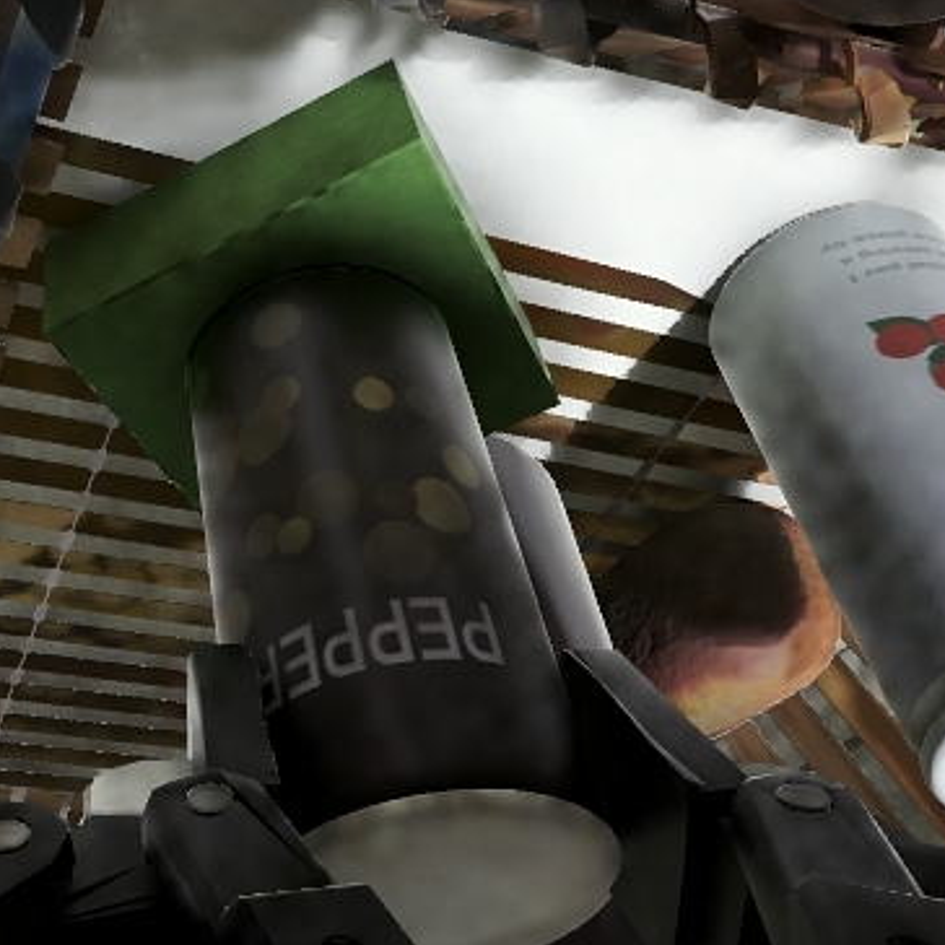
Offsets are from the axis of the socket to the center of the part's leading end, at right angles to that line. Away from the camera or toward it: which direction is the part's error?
Toward the camera.

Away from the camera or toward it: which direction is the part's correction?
Away from the camera.
